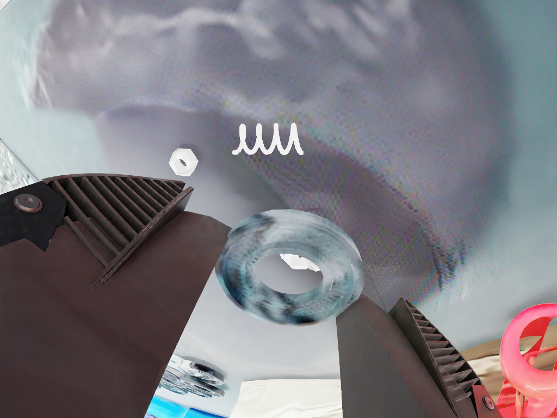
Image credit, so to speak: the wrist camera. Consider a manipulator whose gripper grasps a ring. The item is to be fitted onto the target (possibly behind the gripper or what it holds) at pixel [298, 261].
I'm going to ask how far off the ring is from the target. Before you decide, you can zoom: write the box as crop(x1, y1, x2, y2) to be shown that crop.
crop(160, 170, 350, 360)
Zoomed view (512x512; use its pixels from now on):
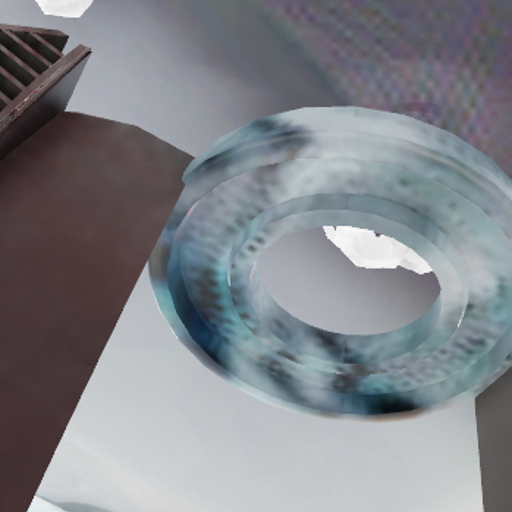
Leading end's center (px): (349, 272)
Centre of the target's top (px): (374, 246)
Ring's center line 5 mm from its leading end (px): (344, 301)
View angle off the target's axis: 46 deg
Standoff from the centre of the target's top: 0.54 cm
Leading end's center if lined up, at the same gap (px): (367, 277)
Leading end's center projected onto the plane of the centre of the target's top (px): (356, 240)
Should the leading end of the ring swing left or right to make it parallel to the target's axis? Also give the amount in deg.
Right, 3 deg
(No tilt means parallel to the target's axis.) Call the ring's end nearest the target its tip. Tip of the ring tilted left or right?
Left
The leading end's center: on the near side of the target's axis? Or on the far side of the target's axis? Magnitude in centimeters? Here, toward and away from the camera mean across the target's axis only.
Near side, 0.03 cm
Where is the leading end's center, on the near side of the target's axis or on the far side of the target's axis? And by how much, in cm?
Near side, 0.03 cm
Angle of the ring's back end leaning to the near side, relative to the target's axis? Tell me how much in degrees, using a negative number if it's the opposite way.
+5
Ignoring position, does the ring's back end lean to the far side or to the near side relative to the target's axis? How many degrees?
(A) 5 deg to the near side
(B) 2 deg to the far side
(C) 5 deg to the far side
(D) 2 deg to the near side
A
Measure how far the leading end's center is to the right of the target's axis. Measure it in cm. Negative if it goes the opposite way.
-0.23
